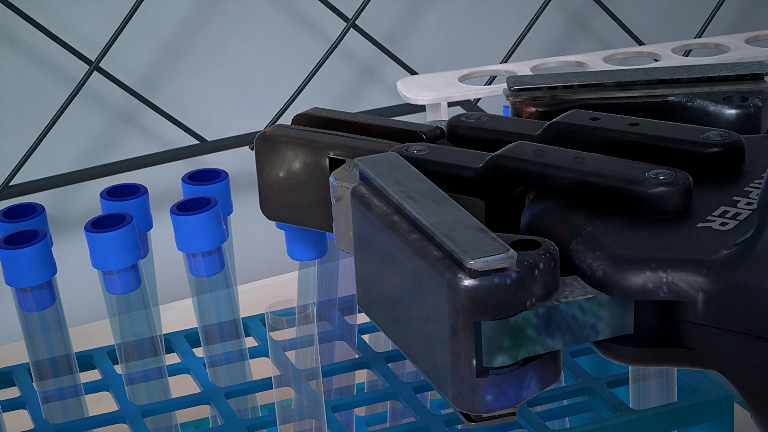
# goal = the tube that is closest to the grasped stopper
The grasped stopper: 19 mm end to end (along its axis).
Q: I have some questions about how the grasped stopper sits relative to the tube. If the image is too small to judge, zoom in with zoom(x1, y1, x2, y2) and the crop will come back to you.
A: zoom(240, 180, 390, 330)
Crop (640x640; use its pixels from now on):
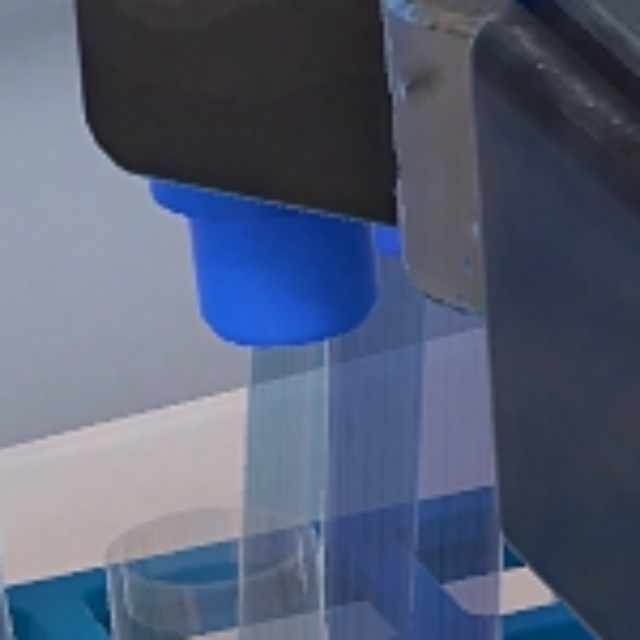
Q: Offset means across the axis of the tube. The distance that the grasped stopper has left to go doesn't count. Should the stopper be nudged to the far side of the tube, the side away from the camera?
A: No
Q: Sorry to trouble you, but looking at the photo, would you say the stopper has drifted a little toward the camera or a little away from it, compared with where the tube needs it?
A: away
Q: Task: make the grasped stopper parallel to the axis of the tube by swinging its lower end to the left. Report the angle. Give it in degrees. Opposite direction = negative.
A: +2
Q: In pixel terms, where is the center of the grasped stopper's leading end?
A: (292, 317)
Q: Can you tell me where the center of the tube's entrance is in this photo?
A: (211, 548)
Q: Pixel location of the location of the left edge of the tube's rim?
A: (120, 557)
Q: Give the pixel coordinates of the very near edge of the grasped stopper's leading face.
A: (296, 350)
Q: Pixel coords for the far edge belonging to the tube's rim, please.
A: (208, 514)
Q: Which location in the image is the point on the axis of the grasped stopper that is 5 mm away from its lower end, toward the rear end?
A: (281, 232)
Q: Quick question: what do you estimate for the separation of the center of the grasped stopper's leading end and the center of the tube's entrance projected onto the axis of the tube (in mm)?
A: 12.6 mm
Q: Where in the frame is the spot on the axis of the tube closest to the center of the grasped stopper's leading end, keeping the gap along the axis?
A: (189, 335)
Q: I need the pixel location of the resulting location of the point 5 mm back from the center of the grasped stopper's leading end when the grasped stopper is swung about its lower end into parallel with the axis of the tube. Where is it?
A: (284, 231)
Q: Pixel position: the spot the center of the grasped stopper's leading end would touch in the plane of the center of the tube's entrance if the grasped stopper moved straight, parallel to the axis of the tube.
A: (313, 529)
